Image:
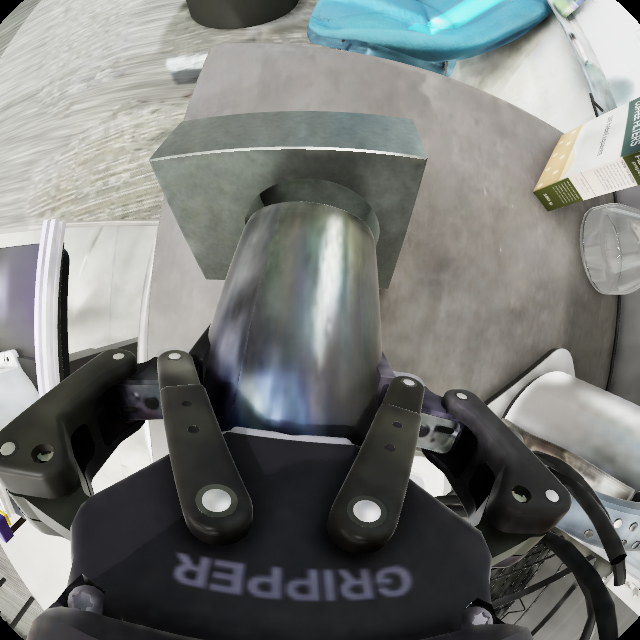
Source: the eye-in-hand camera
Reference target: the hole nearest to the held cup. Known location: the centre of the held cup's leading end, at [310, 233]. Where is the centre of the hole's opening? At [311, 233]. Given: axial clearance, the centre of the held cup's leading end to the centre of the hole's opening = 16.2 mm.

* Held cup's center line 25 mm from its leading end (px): [303, 283]
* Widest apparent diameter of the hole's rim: 135 px
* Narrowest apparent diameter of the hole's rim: 94 px
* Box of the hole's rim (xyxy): [244, 178, 379, 273]
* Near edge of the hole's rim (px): [318, 179]
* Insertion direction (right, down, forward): [0.07, -0.88, 0.47]
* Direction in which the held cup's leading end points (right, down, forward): [0.11, -0.98, 0.16]
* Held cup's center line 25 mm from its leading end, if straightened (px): [304, 275]
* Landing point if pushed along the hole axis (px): [313, 211]
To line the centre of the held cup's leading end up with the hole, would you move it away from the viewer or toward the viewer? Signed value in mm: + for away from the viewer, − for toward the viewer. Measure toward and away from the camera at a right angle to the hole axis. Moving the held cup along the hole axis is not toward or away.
16.3
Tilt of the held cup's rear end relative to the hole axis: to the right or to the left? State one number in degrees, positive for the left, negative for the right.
0
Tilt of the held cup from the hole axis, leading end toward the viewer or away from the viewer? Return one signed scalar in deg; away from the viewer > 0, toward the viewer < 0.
-19
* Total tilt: 19°
